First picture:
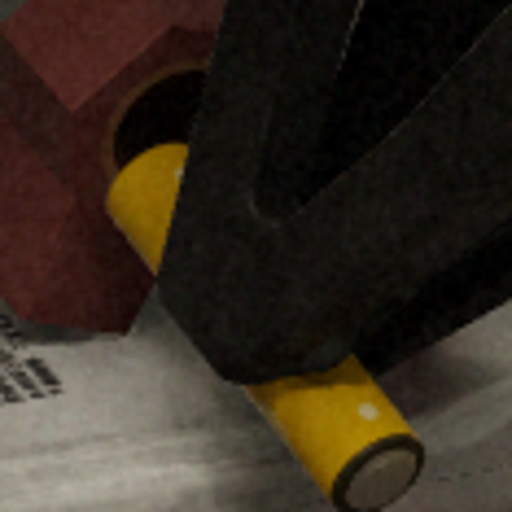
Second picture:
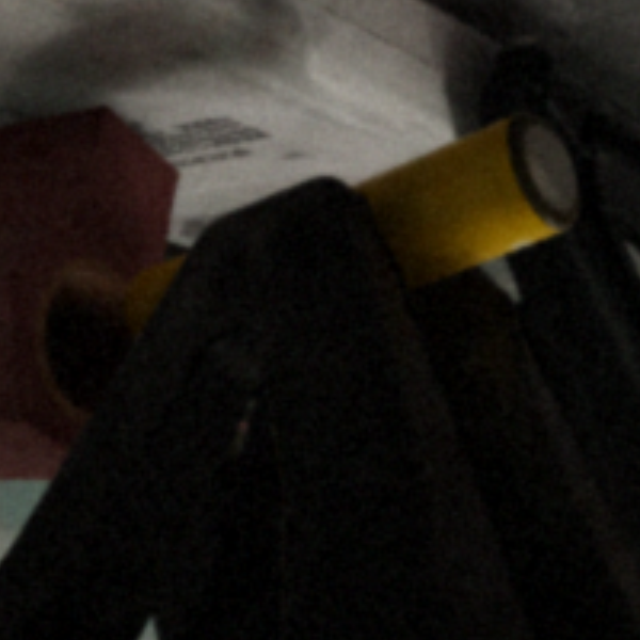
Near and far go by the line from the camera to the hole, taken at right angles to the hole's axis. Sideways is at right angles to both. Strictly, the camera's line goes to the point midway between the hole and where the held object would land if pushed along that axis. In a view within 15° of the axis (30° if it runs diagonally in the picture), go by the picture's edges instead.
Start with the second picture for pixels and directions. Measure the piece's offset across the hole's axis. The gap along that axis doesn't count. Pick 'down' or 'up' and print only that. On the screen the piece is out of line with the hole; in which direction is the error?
up
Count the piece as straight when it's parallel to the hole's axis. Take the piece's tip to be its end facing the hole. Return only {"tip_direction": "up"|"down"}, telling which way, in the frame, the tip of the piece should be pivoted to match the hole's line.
{"tip_direction": "up"}
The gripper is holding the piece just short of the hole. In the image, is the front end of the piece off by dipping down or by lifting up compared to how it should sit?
down
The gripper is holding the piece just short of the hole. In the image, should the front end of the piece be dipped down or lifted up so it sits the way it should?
up
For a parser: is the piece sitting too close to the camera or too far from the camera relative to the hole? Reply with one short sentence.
It is too far from the camera.
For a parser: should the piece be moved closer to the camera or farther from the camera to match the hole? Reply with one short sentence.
It should be moved closer to the camera.
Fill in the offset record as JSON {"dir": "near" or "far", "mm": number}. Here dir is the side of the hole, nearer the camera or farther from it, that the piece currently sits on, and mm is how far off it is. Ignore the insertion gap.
{"dir": "far", "mm": 5}
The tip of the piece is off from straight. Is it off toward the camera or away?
away
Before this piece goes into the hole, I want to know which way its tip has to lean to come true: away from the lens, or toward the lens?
Toward the lens
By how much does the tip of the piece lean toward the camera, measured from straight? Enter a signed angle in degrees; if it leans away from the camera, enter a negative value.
-3°
